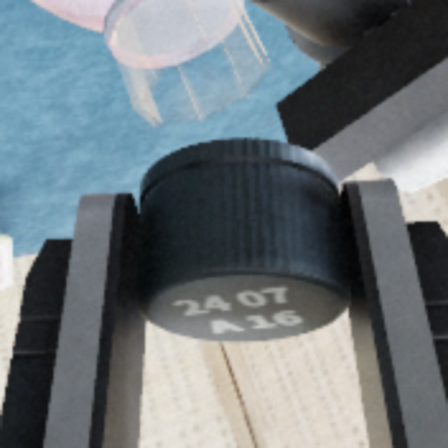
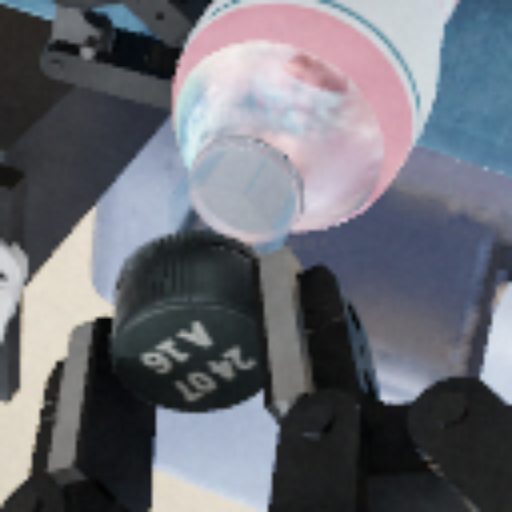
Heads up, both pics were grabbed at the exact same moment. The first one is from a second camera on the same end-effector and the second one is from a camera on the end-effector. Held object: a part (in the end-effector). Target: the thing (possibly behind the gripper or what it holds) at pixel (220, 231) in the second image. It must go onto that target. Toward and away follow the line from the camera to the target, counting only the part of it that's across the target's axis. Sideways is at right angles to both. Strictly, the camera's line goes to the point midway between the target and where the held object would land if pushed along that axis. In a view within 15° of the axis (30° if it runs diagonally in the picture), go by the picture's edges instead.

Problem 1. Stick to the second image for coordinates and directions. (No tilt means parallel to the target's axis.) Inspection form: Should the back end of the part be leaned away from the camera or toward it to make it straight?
The back end should be leaned 10° away from the camera.
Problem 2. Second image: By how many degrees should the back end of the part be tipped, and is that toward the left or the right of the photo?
20°, toward the left.
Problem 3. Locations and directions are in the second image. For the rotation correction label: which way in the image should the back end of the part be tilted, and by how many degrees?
Left, 20°
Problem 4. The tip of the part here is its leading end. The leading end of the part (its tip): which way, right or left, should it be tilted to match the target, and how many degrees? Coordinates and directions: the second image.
Right, 20°
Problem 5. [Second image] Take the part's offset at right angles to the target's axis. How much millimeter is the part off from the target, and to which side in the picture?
2.3 mm to the right
